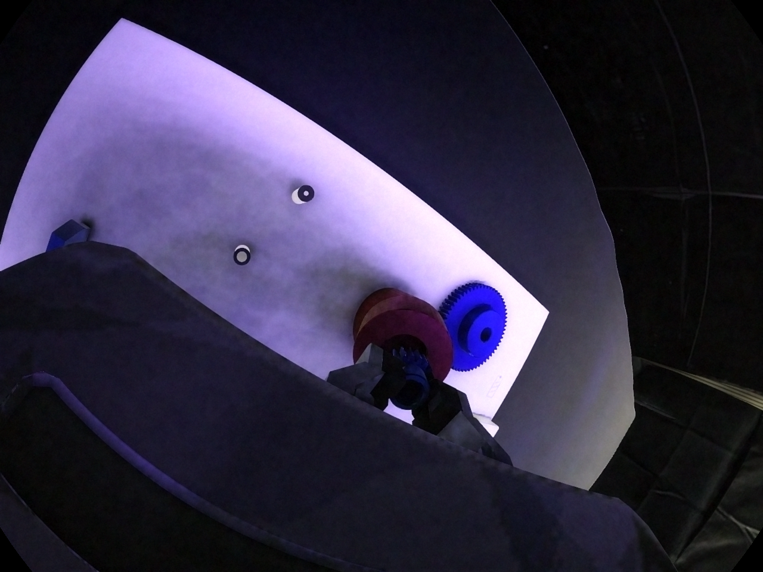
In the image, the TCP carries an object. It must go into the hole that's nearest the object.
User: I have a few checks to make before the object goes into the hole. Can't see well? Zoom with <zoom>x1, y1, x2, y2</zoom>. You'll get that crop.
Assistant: <zoom>350, 320, 470, 440</zoom>
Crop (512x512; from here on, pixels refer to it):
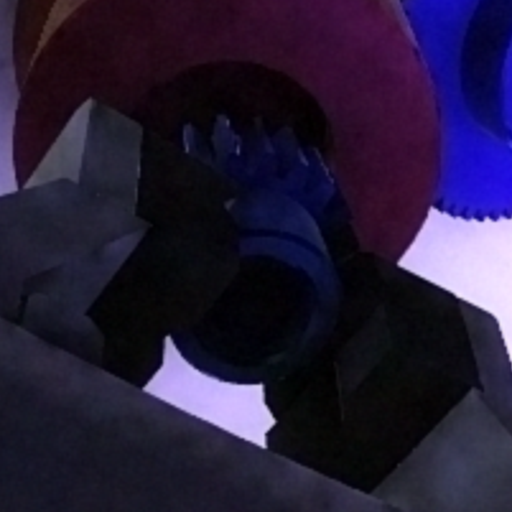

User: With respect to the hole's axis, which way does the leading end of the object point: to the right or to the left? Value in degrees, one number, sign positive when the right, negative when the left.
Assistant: -6

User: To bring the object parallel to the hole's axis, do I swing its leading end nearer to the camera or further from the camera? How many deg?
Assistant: Nearer, 4°

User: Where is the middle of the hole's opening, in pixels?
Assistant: [228, 160]

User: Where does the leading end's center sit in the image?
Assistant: [230, 218]

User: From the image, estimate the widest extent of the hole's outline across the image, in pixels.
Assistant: 217 px

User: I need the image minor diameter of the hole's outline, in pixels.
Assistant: 193 px

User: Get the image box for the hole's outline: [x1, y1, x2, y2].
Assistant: [120, 60, 336, 254]

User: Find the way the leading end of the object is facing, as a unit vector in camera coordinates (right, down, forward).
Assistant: [-0.04, -0.14, 0.99]

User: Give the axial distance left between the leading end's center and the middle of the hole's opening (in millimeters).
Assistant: 13.1 mm

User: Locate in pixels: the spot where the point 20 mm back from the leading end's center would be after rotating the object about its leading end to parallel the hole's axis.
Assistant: [232, 323]
